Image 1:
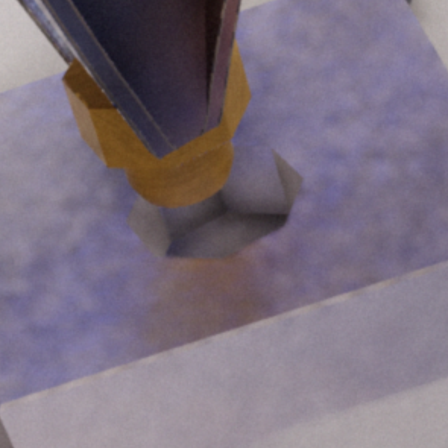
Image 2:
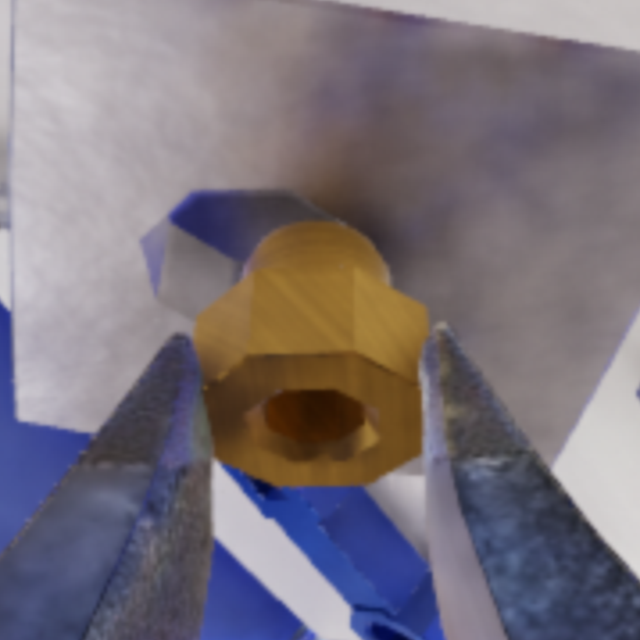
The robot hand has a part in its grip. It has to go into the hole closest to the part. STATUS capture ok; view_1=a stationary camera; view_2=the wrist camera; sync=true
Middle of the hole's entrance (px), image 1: (213, 200)
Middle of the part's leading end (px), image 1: (184, 178)
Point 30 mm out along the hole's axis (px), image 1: (158, 31)
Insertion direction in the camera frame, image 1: [0.32, 0.77, 0.55]
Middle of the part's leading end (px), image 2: (316, 262)
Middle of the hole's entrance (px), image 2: (254, 269)
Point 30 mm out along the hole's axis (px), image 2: (234, 497)
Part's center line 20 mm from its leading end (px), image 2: (313, 411)
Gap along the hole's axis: 0 mm
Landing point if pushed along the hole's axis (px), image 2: (316, 260)
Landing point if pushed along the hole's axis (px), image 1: (185, 180)

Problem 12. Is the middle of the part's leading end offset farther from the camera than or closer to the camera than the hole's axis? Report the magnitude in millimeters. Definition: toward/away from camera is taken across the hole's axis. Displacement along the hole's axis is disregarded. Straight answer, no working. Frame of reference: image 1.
Farther, 7 mm

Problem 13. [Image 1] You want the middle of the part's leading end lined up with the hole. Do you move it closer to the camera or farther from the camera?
Closer

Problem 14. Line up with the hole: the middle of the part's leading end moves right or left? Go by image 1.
Right

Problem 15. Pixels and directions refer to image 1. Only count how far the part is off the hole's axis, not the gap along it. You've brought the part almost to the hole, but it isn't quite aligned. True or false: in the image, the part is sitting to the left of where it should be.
True

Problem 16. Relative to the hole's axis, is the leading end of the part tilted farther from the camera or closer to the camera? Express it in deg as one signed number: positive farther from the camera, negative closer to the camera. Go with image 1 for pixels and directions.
-1

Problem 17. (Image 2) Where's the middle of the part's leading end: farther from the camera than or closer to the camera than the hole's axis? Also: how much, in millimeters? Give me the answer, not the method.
Closer, 2 mm
